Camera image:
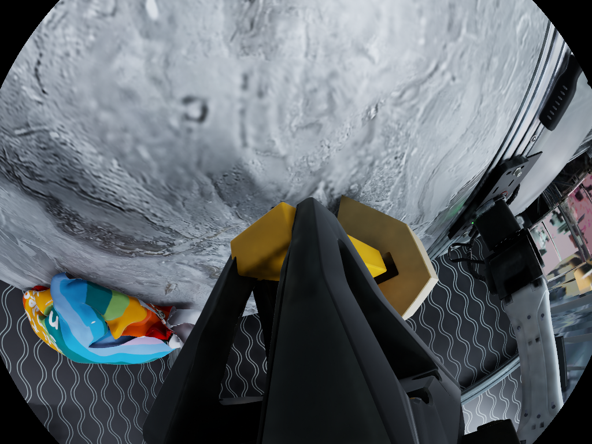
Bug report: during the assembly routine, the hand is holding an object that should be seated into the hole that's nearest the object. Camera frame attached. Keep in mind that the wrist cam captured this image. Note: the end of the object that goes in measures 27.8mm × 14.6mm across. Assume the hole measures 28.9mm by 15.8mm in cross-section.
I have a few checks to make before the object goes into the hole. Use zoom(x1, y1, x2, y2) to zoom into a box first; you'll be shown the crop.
zoom(220, 170, 410, 360)
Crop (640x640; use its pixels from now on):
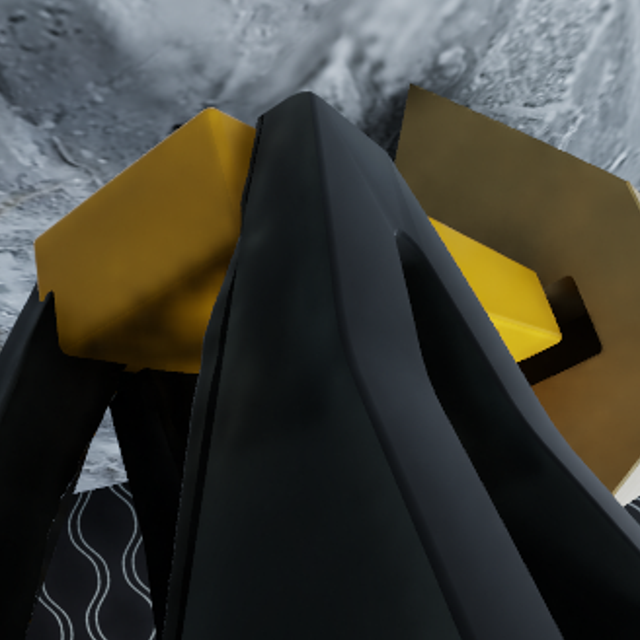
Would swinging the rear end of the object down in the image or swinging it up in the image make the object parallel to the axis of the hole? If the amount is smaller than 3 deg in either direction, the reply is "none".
none
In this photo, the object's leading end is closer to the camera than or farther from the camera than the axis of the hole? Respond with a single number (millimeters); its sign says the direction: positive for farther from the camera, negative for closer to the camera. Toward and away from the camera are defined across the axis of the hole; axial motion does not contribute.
+6.5
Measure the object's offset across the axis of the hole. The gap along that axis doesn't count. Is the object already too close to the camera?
No
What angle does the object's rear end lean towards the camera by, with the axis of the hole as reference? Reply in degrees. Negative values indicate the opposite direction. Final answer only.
+1
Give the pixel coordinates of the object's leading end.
(485, 336)
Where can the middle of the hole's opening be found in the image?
(519, 346)
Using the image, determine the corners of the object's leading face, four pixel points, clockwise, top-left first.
(412, 332), (535, 269), (565, 340), (435, 400)
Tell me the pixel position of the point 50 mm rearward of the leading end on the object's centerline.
(342, 301)
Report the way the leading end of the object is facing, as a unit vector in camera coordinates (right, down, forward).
[0.63, 0.27, 0.73]
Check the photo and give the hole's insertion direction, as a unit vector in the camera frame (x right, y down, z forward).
[0.64, 0.25, 0.72]
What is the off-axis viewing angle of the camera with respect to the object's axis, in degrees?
23 deg
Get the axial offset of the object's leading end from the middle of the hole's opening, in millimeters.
1.5 mm
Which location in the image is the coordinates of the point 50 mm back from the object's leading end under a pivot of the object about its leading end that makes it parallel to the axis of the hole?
(337, 307)
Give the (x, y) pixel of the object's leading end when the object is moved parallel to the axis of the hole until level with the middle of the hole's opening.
(488, 337)
